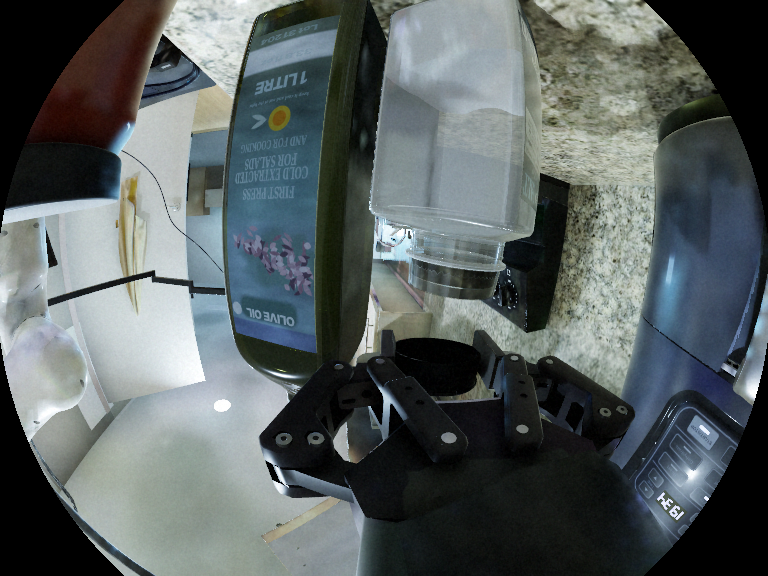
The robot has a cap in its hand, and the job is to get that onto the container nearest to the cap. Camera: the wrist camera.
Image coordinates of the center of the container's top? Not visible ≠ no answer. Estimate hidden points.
(451, 286)
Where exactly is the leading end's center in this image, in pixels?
(436, 348)
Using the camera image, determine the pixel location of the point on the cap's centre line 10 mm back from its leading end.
(434, 364)
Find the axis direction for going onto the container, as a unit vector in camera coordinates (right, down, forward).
[0.08, -0.96, -0.26]
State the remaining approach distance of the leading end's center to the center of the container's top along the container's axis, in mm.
39 mm
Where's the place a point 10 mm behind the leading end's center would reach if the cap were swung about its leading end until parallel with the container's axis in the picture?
(433, 362)
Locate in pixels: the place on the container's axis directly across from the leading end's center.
(440, 349)
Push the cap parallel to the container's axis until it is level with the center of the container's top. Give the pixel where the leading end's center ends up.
(446, 286)
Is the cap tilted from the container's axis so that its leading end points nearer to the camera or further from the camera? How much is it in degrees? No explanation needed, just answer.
further, 10.8 degrees
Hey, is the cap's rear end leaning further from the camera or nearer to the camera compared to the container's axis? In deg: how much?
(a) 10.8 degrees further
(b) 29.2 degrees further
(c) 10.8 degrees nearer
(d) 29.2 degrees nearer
c
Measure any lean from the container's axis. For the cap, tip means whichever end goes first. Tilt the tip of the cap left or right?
Right
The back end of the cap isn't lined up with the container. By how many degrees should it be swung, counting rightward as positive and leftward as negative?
-3.8°
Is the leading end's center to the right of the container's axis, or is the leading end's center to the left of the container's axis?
left
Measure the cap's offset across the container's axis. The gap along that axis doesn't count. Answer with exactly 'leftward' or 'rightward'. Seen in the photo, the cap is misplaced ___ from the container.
leftward
